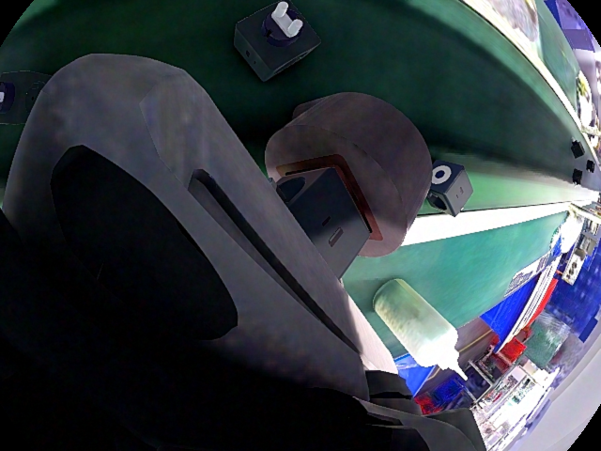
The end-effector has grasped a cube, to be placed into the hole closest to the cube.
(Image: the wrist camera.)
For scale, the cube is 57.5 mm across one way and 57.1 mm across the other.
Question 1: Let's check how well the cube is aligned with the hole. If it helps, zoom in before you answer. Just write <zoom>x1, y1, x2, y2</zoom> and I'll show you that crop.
<zoom>260, 90, 430, 260</zoom>
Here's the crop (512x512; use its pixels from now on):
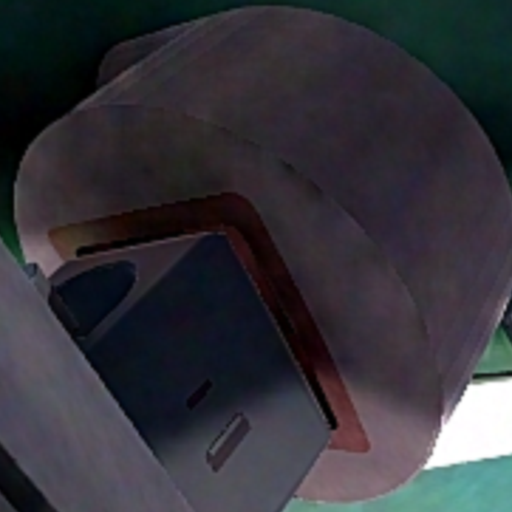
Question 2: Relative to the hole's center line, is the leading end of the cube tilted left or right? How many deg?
Right, 1°
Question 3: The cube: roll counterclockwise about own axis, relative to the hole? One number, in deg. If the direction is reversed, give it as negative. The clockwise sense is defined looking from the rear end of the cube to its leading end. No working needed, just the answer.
2
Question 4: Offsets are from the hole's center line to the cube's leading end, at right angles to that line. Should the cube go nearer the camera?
No
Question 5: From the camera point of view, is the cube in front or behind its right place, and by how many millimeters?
In front, 2.3 mm
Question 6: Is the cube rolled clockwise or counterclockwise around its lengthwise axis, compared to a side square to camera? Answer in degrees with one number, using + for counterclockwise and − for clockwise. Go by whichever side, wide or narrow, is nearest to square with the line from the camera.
-30
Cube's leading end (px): [200, 338]
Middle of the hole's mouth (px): [202, 335]
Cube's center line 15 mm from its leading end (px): [163, 379]
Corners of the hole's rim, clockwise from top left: [70, 248], [236, 222], [343, 432], [177, 411]
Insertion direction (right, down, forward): [0.61, -0.69, 0.40]
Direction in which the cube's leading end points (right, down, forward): [0.61, -0.67, 0.41]
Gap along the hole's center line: 2.4 mm
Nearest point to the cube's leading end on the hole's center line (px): [196, 341]
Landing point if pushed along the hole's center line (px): [206, 331]
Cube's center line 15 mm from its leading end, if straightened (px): [163, 380]
